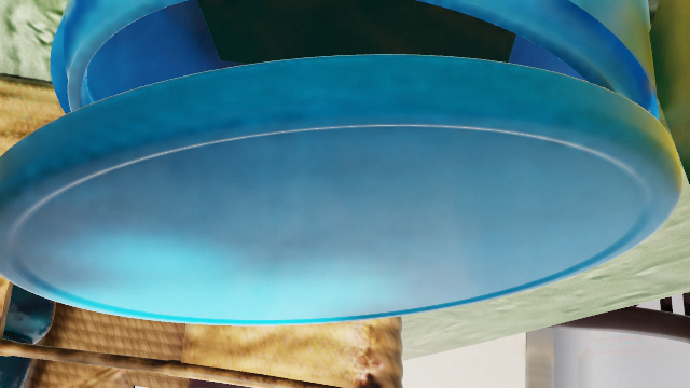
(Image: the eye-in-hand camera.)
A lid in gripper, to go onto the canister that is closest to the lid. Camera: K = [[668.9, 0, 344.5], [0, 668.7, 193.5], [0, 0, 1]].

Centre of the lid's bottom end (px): [333, 230]
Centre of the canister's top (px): [345, 168]
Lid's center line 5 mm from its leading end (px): [335, 260]
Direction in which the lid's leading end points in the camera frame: [-0.08, -0.93, 0.37]
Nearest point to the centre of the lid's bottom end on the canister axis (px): [337, 232]
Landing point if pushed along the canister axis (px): [342, 166]
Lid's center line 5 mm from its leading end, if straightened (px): [329, 260]
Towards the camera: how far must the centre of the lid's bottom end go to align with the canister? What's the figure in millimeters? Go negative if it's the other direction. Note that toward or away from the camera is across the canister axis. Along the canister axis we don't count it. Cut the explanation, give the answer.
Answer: -0.5
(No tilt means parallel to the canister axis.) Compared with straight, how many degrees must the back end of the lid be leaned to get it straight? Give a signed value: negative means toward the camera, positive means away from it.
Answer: -2.6°
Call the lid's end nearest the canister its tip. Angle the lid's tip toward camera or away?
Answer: away
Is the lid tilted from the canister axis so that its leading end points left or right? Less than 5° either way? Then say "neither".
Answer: Left
